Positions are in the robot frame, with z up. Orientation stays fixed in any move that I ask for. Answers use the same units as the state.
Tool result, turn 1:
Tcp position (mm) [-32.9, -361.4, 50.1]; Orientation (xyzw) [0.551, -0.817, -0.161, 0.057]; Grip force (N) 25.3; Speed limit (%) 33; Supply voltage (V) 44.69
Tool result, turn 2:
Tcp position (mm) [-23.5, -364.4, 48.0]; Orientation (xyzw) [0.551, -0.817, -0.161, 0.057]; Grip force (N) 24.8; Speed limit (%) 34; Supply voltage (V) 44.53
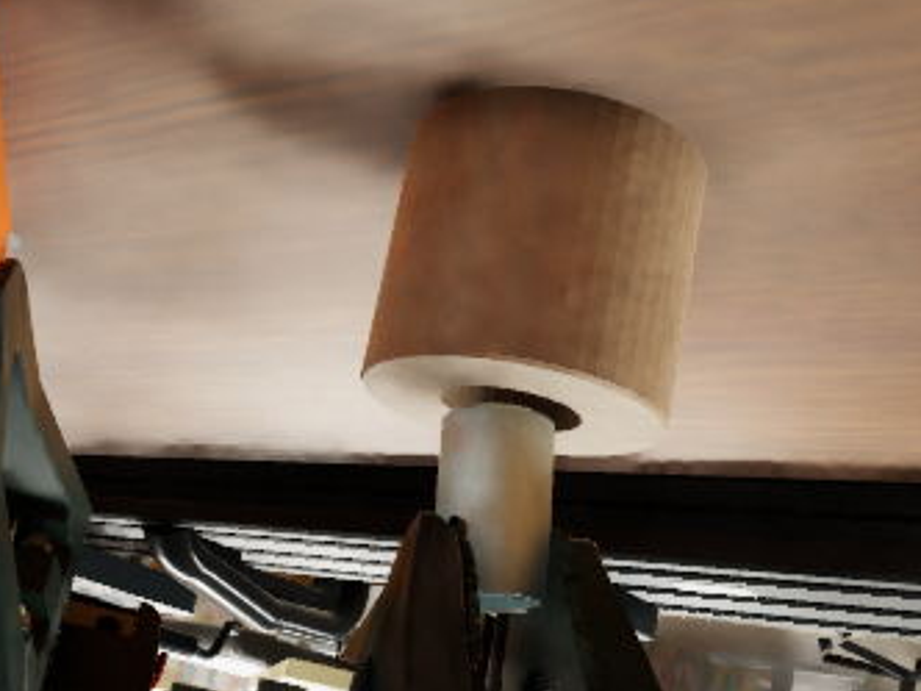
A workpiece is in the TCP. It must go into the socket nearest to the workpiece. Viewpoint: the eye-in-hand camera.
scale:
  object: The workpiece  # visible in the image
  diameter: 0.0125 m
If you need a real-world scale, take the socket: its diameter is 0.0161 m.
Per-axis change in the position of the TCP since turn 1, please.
[9.4, -3.0, -2.1]
